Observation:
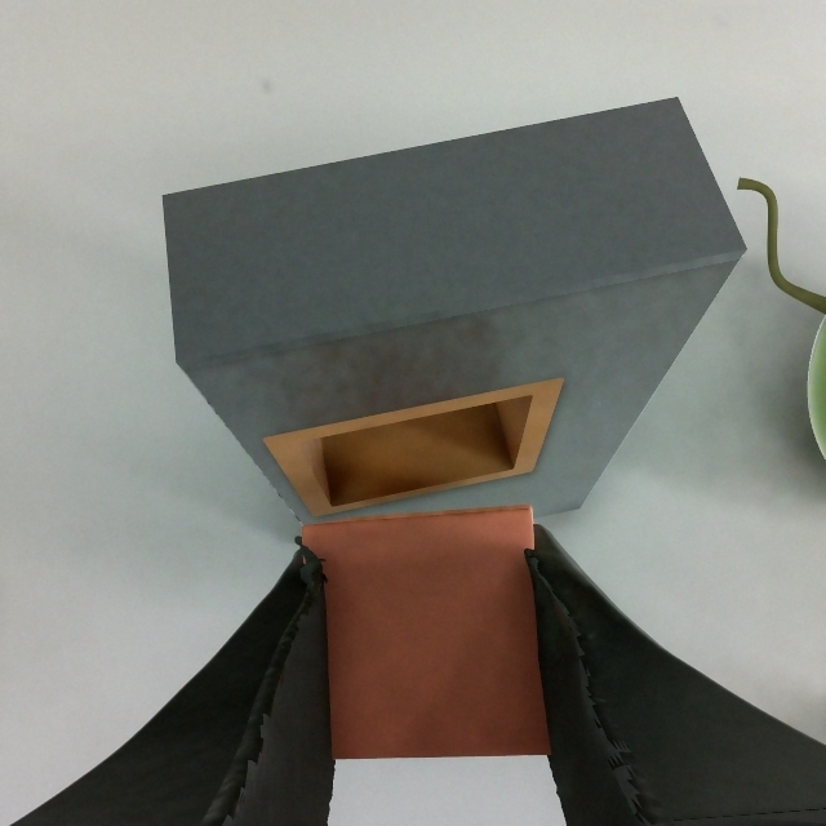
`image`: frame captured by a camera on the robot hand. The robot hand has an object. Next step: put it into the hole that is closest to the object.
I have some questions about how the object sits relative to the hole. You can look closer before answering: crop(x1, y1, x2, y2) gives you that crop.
crop(200, 290, 680, 770)
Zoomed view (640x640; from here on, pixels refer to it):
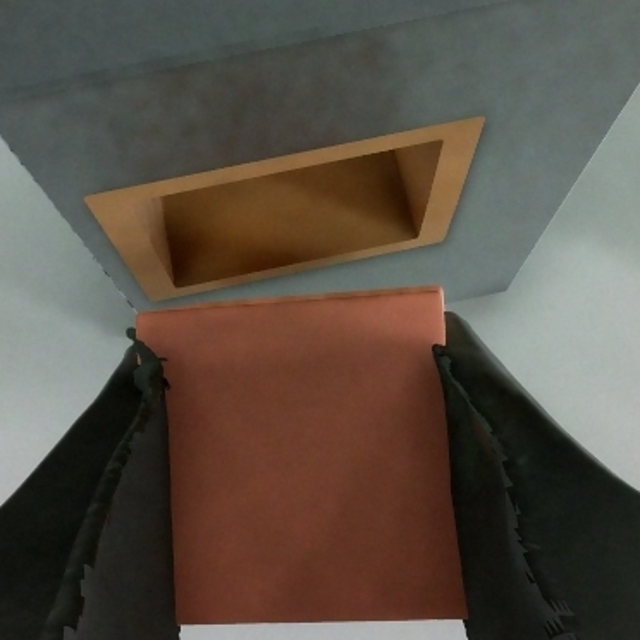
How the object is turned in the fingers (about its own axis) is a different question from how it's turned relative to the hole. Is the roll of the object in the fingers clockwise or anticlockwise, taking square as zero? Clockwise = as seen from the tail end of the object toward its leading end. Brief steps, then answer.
Across its leading end, its midline runs from [174, 306] to [441, 286]
Square in the fingers, that would run from [171, 307] to [440, 286]
So it's rolled about 7° anticlockwise
=> Anticlockwise
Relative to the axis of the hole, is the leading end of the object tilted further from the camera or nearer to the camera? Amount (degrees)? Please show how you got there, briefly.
If it were straight, the object would be seen about 75° from end-on
It's seen about 91° from end-on
Its tail end leans 91 - 75 = 16° further from the camera, so its leading end points nearer to the camera
=> Nearer, 16 degrees
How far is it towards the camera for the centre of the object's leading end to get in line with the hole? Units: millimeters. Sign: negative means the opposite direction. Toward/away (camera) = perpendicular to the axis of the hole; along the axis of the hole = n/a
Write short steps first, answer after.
Leading end at [305, 296], hole at [293, 223]
Gap along the axis ≈ 9.2 mm
Pushed straight in, it lands at [291, 230]
Its miss has a component of 6.5 px further from the camera
Scale that way ≈ 2.46 px/mm
Offset = 6.5 / 2.46 = 2.6 mm
=> 2.6
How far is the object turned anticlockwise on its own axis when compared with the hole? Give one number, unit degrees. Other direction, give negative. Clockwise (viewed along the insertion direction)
9
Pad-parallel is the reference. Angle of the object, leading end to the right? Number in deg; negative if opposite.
1
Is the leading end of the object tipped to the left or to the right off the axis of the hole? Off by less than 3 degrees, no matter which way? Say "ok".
Right
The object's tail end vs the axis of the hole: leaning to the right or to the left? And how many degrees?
Left, 8 degrees
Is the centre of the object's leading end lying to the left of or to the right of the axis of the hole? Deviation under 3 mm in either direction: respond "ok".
ok
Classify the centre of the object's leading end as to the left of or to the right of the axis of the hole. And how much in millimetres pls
Left, 0.5 mm
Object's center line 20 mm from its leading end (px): [318, 456]
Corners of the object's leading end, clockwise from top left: [133, 312], [206, 301], [442, 284], [441, 290]
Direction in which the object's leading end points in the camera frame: [-0.08, -0.99, 0.12]
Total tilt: 17 degrees
